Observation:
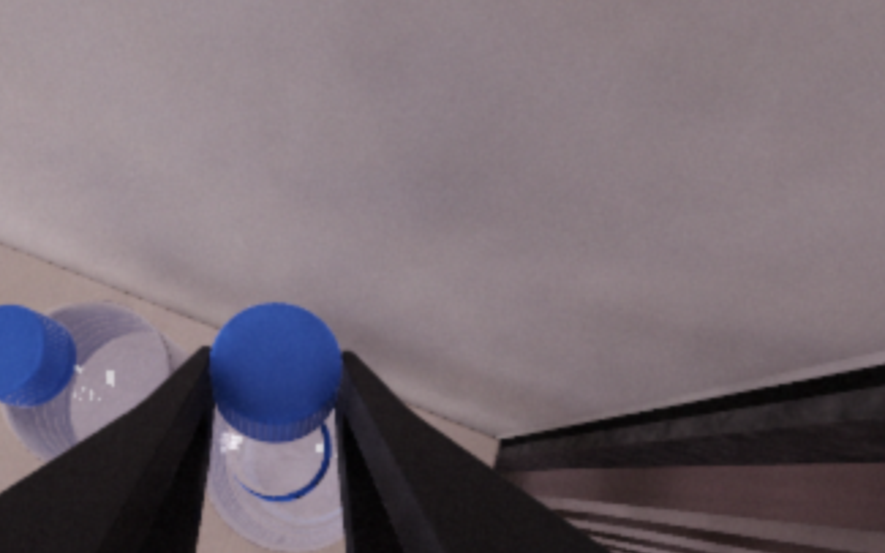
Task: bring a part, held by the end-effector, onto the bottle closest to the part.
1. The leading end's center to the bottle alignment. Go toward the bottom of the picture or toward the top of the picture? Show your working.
Leading end at [275, 380], bottle at [273, 444]
Gap along the axis ≈ 18.6 mm
Pushed straight on, it lands at [282, 392]
Its miss has a component of 51.7 px toward the top of the picture
Scale that way ≈ 3.82 px/mm
Offset = 51.7 / 3.82 = 13.5 mm
Answer: down
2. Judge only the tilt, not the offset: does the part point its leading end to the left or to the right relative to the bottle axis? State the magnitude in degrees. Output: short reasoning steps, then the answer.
Leading end at [275, 380]
10 mm back along its center line: [275, 363]
If it were straight, that would be at [269, 372]
The difference has a component of 5.7 px to the right
At about 4.62 px/mm, that's 5.7 / 4.62 = 1.2 mm
Its back end leans asin(1.2 / 10) = 7° that way, so its leading end points to the left
Answer: 7° left
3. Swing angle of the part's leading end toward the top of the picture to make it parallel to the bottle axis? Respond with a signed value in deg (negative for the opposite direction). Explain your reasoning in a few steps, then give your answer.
Leading end at [275, 380]
10 mm back along its center line: [275, 363]
If it were straight, that would be at [269, 372]
The difference has a component of 9.4 px toward the top of the picture
At about 4.58 px/mm, that's 9.4 / 4.58 = 2.1 mm
Its back end leans asin(2.1 / 10) = 12° that way, so its leading end points toward the bottom of the picture
Answer: +12
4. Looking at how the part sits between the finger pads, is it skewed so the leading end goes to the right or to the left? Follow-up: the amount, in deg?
0°
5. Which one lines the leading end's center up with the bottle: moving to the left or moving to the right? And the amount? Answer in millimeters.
2.5 mm left
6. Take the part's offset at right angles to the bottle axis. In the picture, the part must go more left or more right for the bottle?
More left
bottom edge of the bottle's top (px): [274, 496]
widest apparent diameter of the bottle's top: 101 px
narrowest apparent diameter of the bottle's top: 96 px
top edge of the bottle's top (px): [273, 395]
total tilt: 14°
